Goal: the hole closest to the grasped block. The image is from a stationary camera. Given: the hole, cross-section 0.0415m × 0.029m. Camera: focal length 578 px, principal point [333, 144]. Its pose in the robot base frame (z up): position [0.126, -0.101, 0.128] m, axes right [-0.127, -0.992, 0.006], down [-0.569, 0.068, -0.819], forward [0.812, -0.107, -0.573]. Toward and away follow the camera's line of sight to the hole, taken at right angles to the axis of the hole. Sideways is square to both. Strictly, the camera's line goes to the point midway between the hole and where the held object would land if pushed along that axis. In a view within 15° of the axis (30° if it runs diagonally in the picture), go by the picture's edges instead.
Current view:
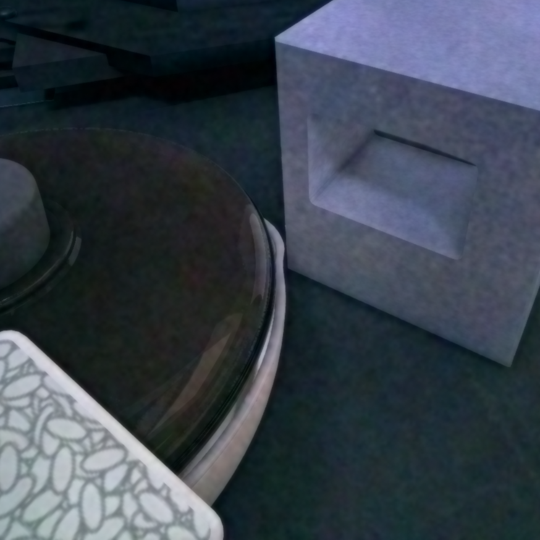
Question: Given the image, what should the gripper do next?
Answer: Tilt the grasped block's back end 3° toward the viewer, pivoting on its leading end. Turn it 21° anticlockwise, as seen from its back end. Shift the grasped block 7 mm to the right and 8 mm away from the viewer. Then push it straight in.
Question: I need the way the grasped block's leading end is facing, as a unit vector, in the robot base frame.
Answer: [0.78, -0.63, 0.04]
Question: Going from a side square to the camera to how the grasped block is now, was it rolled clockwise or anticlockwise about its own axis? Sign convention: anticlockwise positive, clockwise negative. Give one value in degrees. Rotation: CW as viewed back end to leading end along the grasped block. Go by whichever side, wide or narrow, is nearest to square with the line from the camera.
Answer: 10
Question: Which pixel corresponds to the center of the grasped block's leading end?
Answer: [115, 440]
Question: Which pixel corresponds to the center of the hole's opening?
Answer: [384, 185]
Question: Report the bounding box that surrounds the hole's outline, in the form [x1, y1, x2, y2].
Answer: [306, 108, 480, 262]
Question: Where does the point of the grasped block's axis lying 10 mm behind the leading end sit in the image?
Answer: [49, 513]
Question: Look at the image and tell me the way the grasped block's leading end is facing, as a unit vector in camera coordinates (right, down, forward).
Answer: [0.52, -0.52, 0.67]
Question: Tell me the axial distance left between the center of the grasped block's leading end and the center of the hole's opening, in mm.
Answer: 77 mm
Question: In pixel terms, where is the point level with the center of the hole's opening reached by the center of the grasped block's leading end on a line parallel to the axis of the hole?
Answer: [376, 146]
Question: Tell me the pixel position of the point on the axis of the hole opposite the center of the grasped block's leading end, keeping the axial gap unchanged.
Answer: [143, 487]
